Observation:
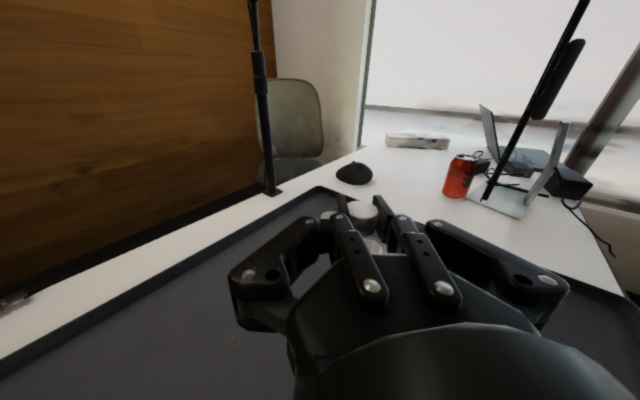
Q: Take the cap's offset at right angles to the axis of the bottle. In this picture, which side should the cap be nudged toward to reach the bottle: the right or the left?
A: It should be nudged toward the right.
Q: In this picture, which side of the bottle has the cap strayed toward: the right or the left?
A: It has strayed toward the left.
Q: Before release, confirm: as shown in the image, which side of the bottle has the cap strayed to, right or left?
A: Left
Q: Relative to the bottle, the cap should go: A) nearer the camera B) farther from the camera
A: A
